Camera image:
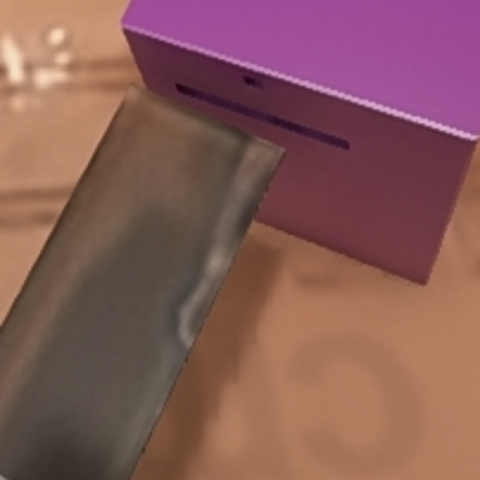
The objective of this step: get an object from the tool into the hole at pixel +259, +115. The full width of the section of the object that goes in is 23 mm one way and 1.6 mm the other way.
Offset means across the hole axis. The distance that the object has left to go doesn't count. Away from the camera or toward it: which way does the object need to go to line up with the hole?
away

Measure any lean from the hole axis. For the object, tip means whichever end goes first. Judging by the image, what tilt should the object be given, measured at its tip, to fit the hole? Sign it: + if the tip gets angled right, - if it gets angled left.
-3°

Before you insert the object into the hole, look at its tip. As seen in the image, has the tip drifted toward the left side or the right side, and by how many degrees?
The right side, 3 degrees

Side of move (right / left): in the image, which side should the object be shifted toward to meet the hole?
Right

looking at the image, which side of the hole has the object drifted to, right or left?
left

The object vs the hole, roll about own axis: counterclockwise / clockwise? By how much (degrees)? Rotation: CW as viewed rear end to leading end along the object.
clockwise, 4 degrees

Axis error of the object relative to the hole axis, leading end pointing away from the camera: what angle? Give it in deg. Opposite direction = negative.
1

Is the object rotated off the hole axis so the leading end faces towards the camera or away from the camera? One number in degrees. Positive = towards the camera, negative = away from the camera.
-1
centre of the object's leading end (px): (206, 116)
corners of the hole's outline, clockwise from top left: (174, 82), (349, 141), (349, 150), (177, 92)
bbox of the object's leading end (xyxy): [132, 82, 284, 151]
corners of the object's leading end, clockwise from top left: (132, 82), (284, 147), (283, 151), (134, 86)
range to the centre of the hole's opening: 14.6 cm
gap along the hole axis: 3.9 mm
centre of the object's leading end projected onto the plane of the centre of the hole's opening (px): (217, 91)
